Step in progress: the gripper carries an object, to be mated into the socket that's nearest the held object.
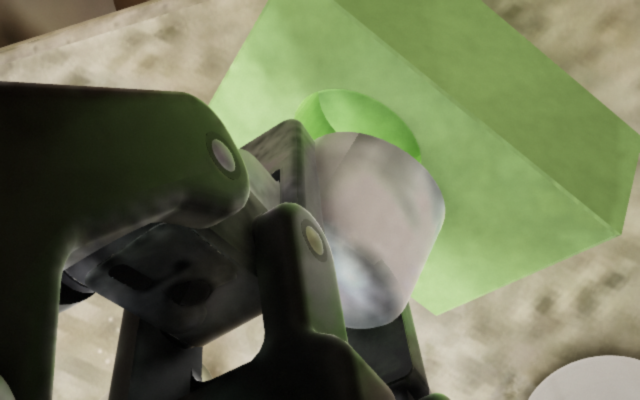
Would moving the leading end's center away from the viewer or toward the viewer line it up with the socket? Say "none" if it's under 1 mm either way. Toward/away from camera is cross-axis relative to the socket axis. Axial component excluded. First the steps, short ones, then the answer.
Leading end at (369, 193), socket at (355, 145)
Gap along the axis ≈ 21.6 mm
Pushed straight in, it lands at (408, 124)
Its miss has a component of 45.0 px toward the viewer
Scale that way ≈ 3.05 px/mm
Offset = 45.0 / 3.05 = 14.8 mm
Answer: Away
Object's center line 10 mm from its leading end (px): (349, 229)
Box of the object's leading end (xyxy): [300, 132, 444, 246]
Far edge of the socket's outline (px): (335, 182)
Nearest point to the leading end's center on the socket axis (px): (315, 210)
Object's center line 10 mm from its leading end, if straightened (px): (349, 229)
